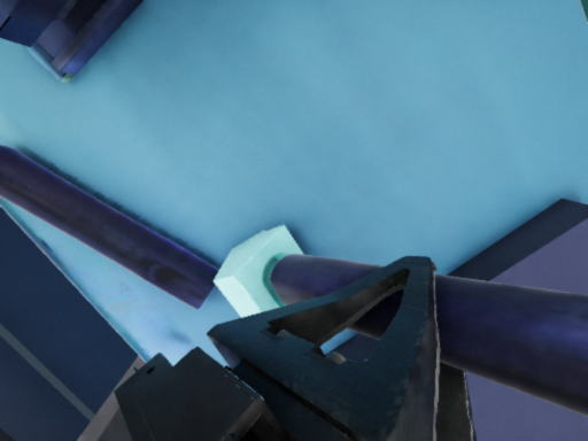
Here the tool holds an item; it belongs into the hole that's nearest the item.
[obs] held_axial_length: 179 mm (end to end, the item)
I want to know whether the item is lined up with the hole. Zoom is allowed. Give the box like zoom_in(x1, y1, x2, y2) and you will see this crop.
zoom_in(210, 141, 510, 441)
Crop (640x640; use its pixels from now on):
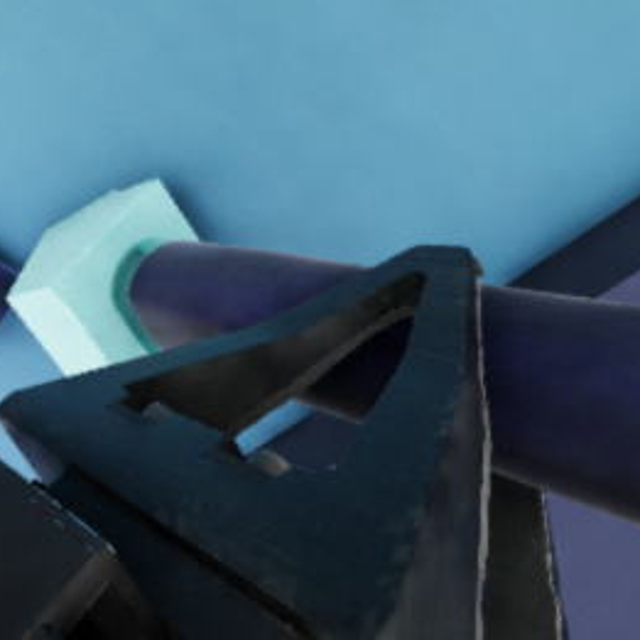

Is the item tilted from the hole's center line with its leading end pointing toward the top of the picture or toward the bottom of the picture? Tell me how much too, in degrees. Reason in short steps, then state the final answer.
Leading end at (172, 295)
50 mm back along its center line: (294, 325)
If it were straight, that would be at (307, 268)
The difference has a component of 52.4 px toward the bottom of the picture
At about 4.17 px/mm, that's 52.4 / 4.17 = 12.6 mm
Its tail end leans asin(12.6 / 50) = 15° that way, so its leading end points toward the top of the picture
Answer: 15° up

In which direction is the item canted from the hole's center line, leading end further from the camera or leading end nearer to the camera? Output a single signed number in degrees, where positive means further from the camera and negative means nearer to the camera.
+9

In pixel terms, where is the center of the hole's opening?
(160, 297)

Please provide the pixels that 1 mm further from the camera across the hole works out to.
2.4

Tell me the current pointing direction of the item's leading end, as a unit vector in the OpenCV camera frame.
[-0.59, 0.01, 0.81]

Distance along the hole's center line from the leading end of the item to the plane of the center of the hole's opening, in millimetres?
5.8 mm

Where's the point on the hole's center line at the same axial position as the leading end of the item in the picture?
(173, 295)

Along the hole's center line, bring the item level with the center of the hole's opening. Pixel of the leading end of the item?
(160, 297)

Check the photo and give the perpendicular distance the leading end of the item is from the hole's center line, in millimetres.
0.2
